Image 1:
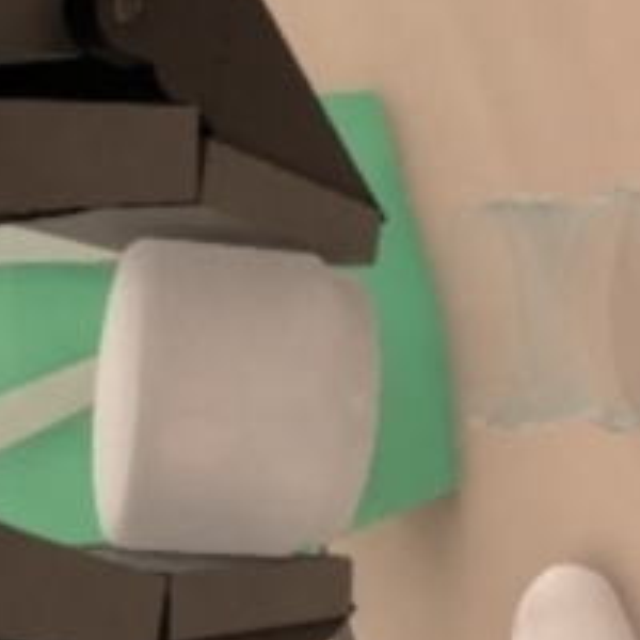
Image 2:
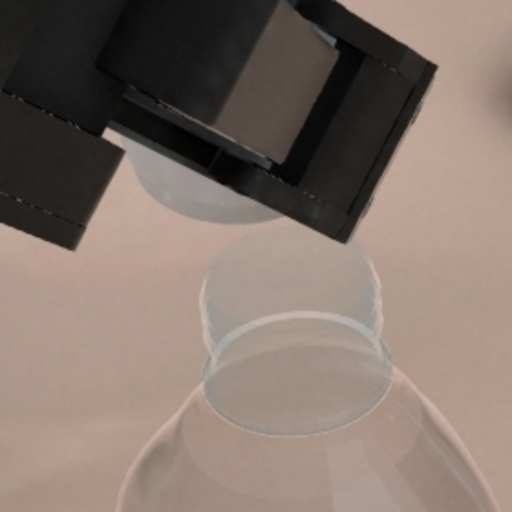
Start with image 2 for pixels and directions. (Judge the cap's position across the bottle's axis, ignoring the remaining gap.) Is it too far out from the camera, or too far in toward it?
Too far out from the camera, 7 mm.
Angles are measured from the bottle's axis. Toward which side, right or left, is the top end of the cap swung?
right
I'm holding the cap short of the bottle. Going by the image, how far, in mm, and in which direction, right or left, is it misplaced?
7 mm, left
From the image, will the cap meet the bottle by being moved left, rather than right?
No
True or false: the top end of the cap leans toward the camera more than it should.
True
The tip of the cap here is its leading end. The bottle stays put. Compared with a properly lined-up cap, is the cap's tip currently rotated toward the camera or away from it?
The tip is rotated 5° away from the camera.
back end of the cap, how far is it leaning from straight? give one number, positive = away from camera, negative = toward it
-5°
